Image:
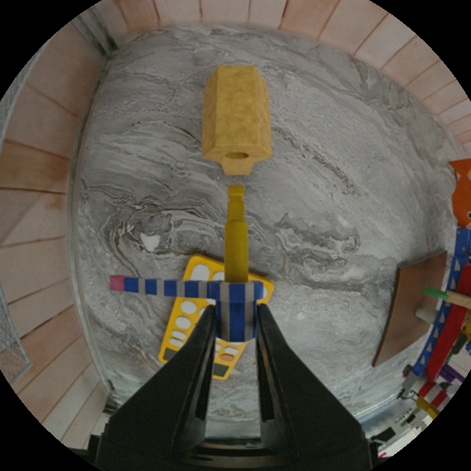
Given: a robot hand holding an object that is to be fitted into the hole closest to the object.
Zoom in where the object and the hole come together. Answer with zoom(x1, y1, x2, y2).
zoom(150, 130, 330, 310)
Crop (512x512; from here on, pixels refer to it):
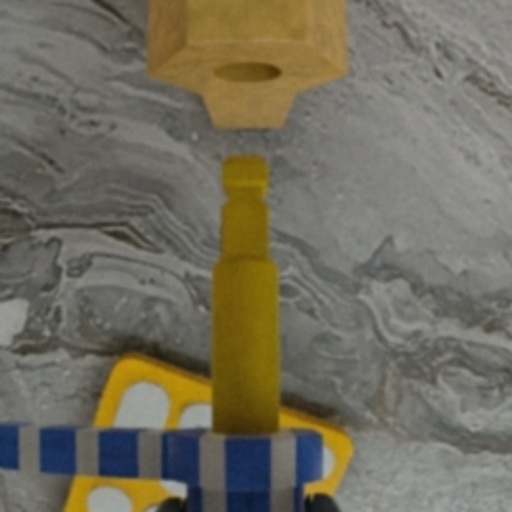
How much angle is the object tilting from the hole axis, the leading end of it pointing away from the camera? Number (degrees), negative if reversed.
16
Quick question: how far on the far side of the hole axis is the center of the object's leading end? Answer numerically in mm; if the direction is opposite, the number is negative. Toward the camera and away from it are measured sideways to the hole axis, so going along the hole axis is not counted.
-10.1
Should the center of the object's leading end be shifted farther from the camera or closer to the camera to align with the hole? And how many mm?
Farther, 10.1 mm
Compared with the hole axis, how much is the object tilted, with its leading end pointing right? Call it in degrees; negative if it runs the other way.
0
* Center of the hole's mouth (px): (247, 72)
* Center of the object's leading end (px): (244, 160)
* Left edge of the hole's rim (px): (213, 73)
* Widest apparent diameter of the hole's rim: 69 px
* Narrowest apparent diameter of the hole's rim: 21 px
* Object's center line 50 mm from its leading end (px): (245, 429)
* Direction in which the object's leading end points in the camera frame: [0.00, -0.99, 0.16]
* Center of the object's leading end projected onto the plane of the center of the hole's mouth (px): (244, 57)
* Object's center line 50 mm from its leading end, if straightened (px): (246, 414)
